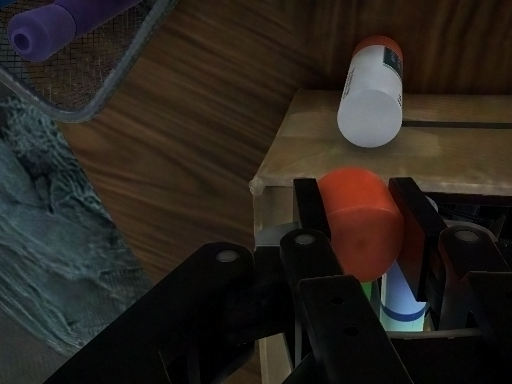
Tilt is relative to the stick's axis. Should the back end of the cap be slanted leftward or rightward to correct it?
It should be slanted leftward.

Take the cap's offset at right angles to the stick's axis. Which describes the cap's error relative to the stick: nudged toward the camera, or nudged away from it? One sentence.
It's nudged away from the camera.

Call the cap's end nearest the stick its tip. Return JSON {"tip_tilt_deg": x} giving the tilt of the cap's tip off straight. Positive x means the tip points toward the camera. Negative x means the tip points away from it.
{"tip_tilt_deg": -7}

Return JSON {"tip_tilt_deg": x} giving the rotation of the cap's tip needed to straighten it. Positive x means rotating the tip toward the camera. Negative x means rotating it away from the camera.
{"tip_tilt_deg": 7}

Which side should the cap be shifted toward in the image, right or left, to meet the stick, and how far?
Right, 2.8 mm
